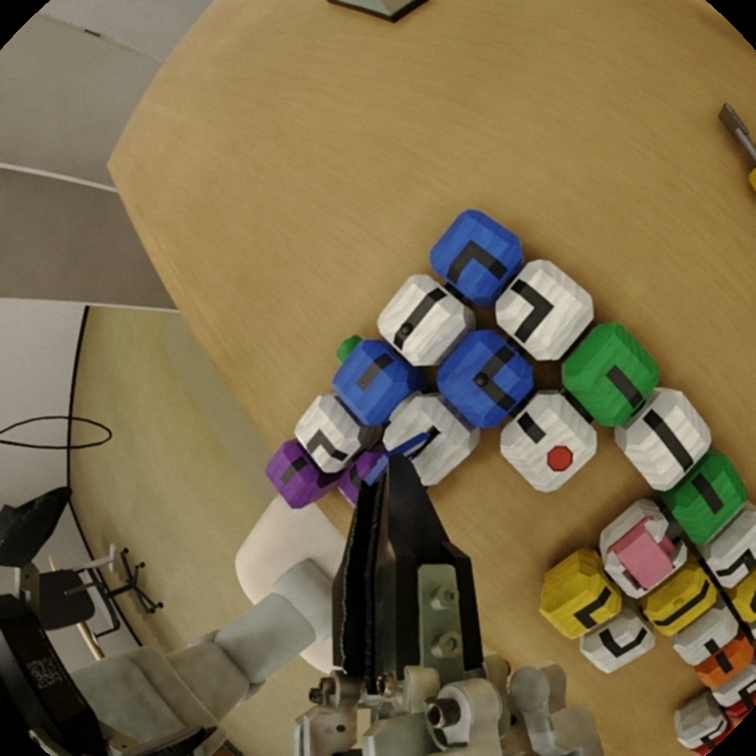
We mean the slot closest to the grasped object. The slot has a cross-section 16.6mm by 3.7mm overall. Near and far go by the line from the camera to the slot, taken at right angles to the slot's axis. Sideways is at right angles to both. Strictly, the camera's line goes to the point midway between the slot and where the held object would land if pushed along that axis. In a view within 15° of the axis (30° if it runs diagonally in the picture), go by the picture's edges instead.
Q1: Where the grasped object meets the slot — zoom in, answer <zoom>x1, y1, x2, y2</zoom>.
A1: <zoom>360, 370, 480, 490</zoom>
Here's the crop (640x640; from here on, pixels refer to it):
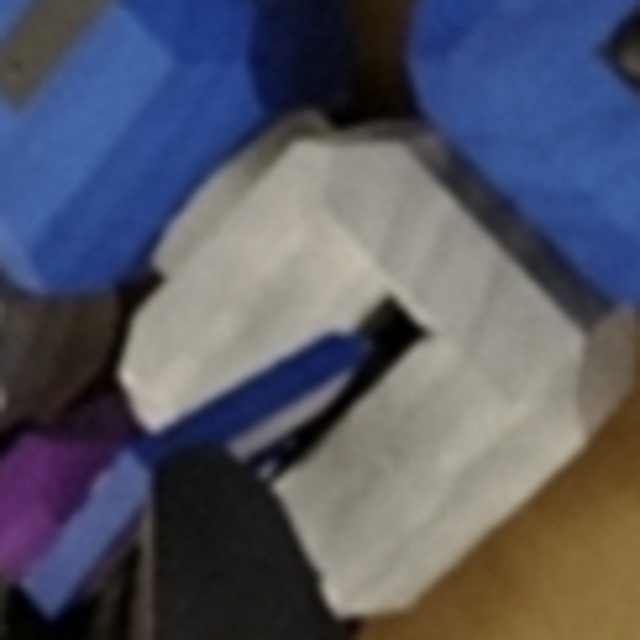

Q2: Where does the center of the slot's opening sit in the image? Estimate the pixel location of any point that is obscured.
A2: (324, 395)

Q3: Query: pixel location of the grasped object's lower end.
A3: (314, 400)

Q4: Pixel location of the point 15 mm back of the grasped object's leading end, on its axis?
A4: (167, 490)

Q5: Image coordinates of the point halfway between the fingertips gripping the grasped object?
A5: (152, 501)

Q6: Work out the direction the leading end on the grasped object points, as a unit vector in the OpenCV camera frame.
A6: [0.68, -0.23, 0.70]

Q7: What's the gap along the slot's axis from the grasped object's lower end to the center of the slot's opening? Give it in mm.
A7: 3.2 mm

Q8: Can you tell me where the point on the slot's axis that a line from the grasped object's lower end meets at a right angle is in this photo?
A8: (307, 406)

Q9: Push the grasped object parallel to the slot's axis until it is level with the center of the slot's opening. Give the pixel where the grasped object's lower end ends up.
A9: (331, 389)

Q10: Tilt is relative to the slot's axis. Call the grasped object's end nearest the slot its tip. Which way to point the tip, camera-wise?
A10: Away from the camera.

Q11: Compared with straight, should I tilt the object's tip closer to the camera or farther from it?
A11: Farther from the camera.

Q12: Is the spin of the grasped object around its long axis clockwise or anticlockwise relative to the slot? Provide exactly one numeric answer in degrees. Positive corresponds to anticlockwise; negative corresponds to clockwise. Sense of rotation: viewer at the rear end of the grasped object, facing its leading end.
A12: 2

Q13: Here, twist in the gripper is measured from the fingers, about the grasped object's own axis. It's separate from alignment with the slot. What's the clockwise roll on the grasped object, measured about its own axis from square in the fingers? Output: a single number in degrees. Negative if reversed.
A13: -1

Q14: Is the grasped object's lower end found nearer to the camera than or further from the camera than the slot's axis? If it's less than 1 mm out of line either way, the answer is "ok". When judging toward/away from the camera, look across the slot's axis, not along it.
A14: ok
